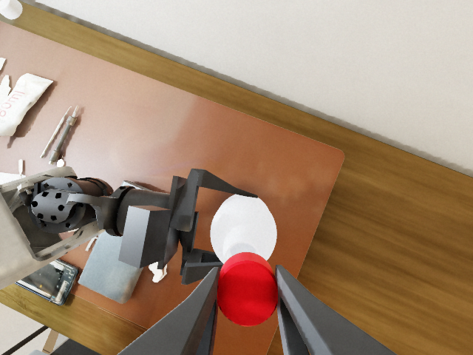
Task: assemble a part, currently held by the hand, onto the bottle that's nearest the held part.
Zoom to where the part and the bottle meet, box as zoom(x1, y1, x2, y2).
zoom(190, 210, 310, 330)
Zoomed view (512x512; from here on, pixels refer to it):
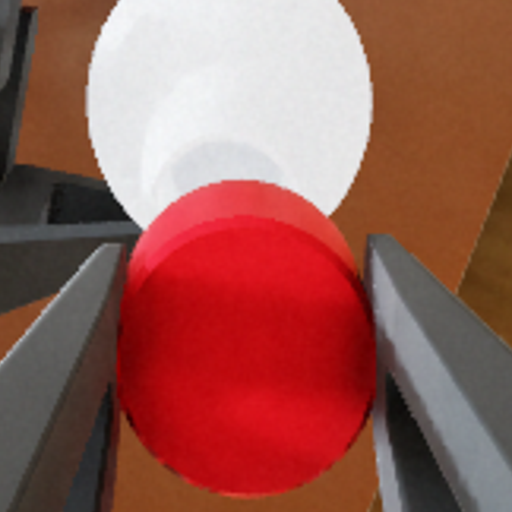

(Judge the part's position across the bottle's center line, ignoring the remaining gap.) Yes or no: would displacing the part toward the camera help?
Yes

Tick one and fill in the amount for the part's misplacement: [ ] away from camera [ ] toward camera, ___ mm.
Away from camera, 3.4 mm
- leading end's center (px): (242, 300)
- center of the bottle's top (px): (225, 210)
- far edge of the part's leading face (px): (242, 426)
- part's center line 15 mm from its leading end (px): (246, 357)
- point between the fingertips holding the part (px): (243, 283)
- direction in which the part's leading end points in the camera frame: [0.02, 0.09, 1.00]
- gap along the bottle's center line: 24.3 mm
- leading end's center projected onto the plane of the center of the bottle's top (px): (240, 232)
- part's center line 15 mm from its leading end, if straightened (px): (243, 359)
